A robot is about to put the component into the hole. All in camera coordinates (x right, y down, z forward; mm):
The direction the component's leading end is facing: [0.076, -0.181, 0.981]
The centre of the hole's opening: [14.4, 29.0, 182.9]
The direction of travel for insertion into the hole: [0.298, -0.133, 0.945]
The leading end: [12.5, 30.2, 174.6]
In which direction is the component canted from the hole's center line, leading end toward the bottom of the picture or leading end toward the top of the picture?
Up

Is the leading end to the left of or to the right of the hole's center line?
Right

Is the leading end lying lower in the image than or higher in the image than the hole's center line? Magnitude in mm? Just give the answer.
0.0 mm

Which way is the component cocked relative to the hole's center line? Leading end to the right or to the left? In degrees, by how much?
Left, 13 deg
